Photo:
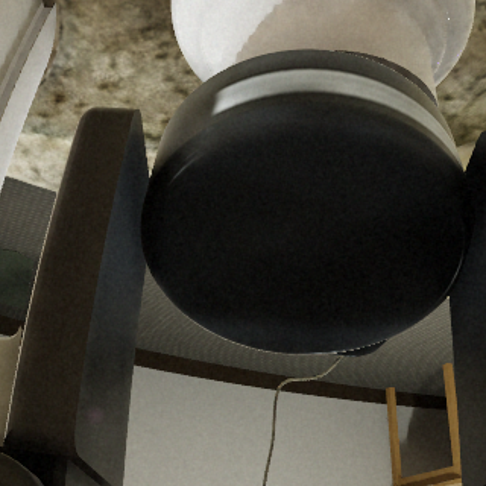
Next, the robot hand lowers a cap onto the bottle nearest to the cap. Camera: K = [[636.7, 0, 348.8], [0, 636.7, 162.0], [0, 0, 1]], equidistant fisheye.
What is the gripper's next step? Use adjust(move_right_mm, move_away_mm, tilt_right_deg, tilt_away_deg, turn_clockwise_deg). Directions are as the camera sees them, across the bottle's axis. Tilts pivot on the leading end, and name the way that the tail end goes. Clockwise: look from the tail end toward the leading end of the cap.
adjust(3.0, -0.6, -1, 18, 0)

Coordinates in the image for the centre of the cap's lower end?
(307, 183)

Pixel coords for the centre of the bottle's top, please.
(327, 131)

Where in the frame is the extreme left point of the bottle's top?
(214, 134)

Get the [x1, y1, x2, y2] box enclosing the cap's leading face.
[156, 47, 456, 286]

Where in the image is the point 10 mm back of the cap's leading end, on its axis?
(308, 235)

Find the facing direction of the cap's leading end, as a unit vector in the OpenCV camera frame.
[-0.07, -0.59, 0.80]

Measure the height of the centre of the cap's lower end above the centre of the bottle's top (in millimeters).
8

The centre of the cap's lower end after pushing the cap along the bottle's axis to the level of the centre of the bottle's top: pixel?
(306, 134)
